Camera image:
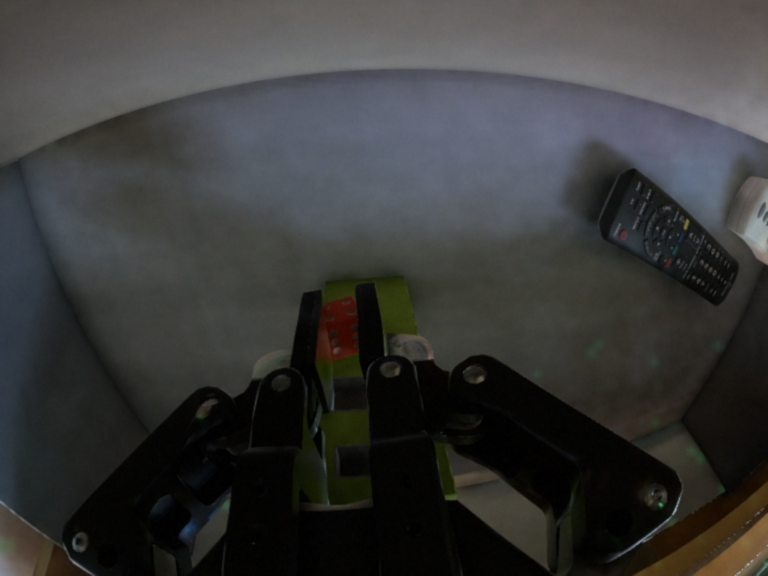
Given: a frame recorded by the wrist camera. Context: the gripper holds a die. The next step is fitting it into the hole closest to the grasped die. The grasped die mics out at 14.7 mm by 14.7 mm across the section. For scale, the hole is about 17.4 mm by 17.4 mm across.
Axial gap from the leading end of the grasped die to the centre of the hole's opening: 26.8 mm
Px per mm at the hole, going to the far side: 1.8
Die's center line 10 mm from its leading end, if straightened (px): [341, 322]
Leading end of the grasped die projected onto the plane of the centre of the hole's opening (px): [351, 393]
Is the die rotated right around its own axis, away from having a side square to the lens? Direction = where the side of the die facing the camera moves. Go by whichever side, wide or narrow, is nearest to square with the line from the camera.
Yes
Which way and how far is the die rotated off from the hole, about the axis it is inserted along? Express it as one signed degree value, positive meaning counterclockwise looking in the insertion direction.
+15.6°
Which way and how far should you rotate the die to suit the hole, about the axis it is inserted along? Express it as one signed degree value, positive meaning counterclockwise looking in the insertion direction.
-15.6°
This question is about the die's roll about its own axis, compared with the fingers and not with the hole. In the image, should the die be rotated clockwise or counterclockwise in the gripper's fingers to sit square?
clockwise
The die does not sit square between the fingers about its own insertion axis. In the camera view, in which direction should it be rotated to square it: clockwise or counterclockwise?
Clockwise
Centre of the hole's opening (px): [352, 392]
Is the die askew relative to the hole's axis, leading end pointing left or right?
Right
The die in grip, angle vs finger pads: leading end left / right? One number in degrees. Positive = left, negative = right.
0.0
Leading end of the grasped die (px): [344, 344]
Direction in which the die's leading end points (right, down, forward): [0.10, 0.86, 0.50]
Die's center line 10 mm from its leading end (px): [339, 321]
